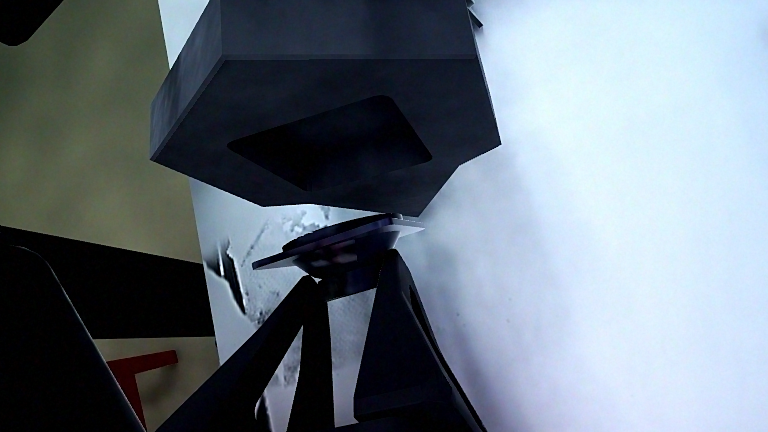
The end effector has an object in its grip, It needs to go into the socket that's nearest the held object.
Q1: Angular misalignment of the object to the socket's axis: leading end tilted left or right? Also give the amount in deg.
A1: Left, 9.2°
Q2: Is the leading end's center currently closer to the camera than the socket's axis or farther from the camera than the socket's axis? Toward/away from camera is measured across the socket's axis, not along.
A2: Farther
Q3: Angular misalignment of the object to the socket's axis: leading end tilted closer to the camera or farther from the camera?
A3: Closer
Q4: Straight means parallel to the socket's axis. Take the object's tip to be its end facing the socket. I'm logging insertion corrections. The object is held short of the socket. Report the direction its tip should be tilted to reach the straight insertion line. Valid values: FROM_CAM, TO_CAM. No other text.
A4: FROM_CAM
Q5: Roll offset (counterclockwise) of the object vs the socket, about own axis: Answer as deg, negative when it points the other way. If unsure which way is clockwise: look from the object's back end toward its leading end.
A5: 0.1
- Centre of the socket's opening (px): [339, 153]
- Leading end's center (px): [342, 229]
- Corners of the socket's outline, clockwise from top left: [220, 144], [387, 91], [435, 160], [308, 193]
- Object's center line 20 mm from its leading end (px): [356, 280]
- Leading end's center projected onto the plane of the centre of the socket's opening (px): [337, 182]
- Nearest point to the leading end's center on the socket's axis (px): [345, 207]
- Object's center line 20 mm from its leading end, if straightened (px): [347, 281]
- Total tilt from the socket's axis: 11.8°
